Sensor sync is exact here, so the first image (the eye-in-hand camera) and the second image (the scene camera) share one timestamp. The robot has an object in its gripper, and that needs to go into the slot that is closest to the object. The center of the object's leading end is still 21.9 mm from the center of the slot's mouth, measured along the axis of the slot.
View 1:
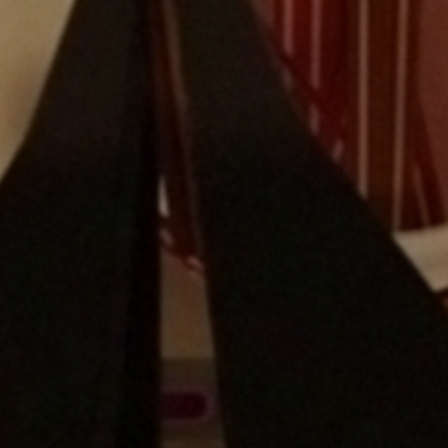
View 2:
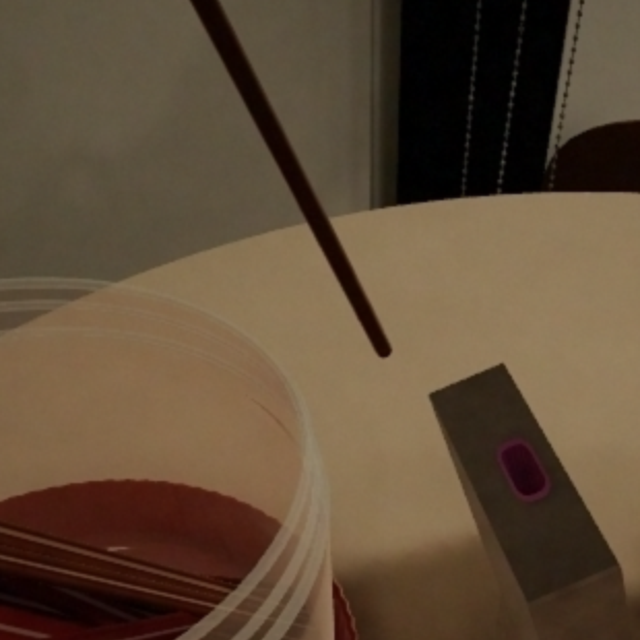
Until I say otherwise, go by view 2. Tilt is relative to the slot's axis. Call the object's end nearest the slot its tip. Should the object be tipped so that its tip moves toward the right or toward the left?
Its tip should move toward the left.
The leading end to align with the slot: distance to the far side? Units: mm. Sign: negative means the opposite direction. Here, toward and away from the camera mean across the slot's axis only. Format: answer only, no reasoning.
-3.9
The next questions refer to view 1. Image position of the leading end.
[198, 251]
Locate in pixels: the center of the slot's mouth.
[174, 405]
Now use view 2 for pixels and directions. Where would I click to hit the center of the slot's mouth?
[523, 469]
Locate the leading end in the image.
[378, 338]
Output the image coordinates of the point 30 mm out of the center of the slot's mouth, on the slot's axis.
[467, 261]
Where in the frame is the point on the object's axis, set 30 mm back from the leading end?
[225, 40]
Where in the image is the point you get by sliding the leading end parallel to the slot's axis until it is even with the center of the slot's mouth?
[433, 473]
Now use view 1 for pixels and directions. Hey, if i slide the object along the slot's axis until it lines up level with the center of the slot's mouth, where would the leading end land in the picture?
[214, 330]
